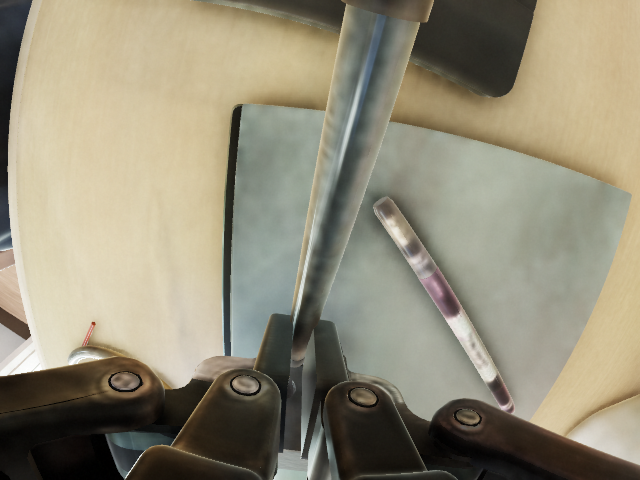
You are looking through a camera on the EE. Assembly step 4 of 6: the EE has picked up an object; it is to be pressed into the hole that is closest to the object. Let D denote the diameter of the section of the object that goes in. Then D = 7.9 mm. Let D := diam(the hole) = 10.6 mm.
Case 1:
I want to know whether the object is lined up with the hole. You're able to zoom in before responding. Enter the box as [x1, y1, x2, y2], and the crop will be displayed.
[200, 260, 360, 420]
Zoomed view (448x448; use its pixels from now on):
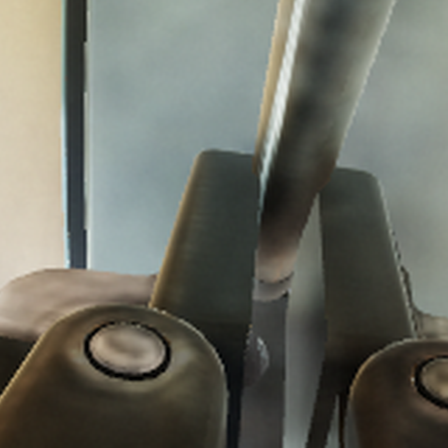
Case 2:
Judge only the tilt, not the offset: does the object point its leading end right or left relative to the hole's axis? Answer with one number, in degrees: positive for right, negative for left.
-4
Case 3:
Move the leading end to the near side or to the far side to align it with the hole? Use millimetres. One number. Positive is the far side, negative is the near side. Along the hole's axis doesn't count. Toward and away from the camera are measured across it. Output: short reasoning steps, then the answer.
Leading end at [263, 275], hole at [232, 358]
Gap along the axis ≈ 18.7 mm
Pushed straight in, it lands at [267, 341]
Its miss has a component of 14.8 px to the far side
Scale that way ≈ 5.68 px/mm
Offset = 14.8 / 5.68 = 2.6 mm
Final answer: -2.6
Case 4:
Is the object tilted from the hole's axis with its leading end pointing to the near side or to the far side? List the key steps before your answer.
If it were straight, the object would be seen about 33° from end-on
It's seen about 16° from end-on
Its rear end leans 33 - 16 = 17° to the near side, so its leading end points to the far side
Final answer: far side
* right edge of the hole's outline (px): [268, 355]
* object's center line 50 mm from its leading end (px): [305, 115]
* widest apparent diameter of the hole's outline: 71 px
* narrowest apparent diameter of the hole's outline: 61 px
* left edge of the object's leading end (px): [234, 276]
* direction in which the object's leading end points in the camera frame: [-0.14, 0.60, 0.79]
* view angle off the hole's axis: 28°
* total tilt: 18°
